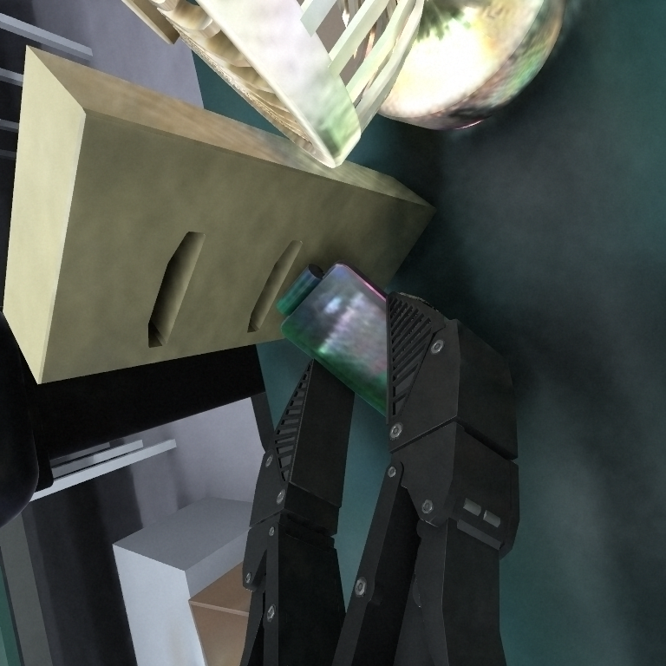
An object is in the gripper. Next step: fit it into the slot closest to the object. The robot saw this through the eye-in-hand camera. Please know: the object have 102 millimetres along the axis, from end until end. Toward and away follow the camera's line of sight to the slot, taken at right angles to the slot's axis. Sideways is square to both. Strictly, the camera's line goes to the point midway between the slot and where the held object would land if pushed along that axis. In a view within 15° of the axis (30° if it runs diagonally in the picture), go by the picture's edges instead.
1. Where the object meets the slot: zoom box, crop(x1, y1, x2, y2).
crop(150, 170, 400, 420)
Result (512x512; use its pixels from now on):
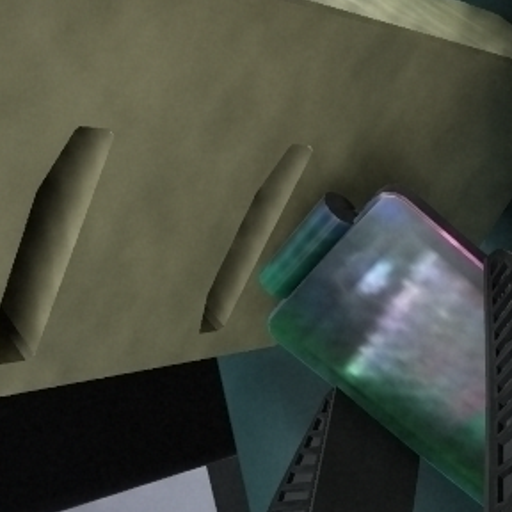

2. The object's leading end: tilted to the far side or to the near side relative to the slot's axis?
Near side

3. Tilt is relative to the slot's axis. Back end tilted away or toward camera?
away

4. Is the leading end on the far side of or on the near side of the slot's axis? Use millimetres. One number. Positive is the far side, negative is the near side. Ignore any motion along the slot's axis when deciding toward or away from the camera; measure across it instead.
-0.6

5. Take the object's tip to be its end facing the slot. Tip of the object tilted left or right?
Left

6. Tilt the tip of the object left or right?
Right
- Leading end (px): (291, 234)
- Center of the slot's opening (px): (248, 245)
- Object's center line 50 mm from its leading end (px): (464, 377)
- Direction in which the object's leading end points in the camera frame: [-0.76, -0.63, -0.17]
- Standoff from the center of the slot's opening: 6.0 mm
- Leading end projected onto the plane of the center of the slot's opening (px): (275, 217)
